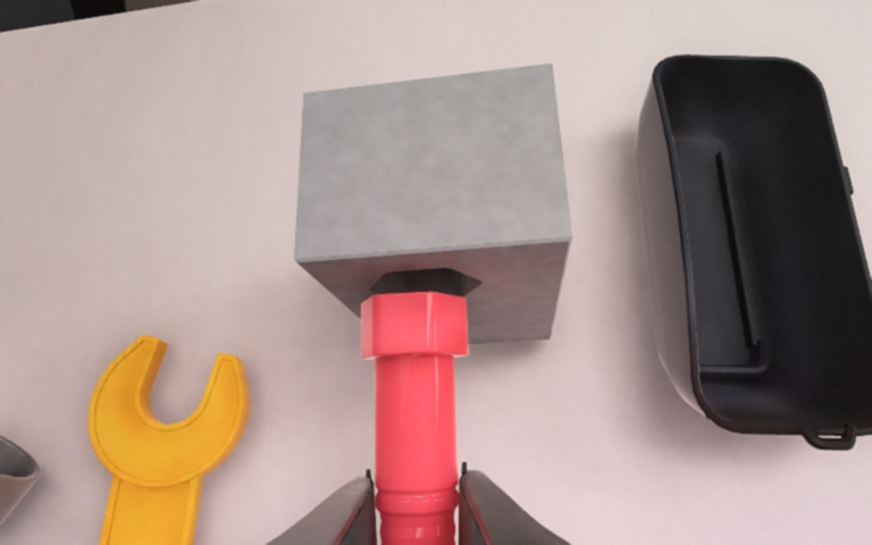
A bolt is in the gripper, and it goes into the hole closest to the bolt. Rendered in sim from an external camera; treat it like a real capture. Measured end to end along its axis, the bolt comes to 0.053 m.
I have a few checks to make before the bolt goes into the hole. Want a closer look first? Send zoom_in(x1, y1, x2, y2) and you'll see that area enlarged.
zoom_in(160, 95, 610, 545)
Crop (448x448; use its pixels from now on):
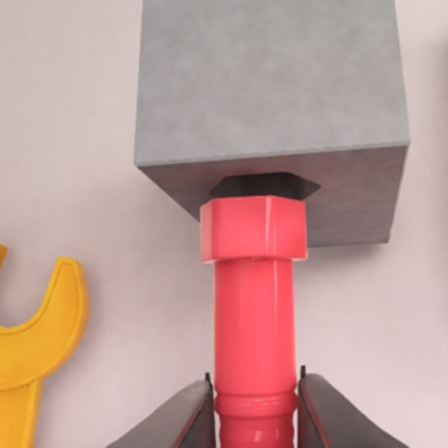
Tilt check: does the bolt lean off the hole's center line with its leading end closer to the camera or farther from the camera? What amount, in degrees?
Closer, 7 deg
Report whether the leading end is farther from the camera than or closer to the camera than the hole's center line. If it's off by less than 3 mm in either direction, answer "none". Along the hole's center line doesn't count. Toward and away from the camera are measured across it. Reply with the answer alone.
none
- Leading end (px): (252, 204)
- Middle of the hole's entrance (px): (264, 190)
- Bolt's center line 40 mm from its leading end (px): (256, 423)
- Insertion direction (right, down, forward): [-0.03, -0.95, 0.32]
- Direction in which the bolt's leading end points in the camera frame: [-0.03, -0.98, 0.21]
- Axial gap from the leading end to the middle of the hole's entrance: 3.4 mm
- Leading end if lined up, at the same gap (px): (265, 206)
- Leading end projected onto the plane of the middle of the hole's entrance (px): (251, 188)
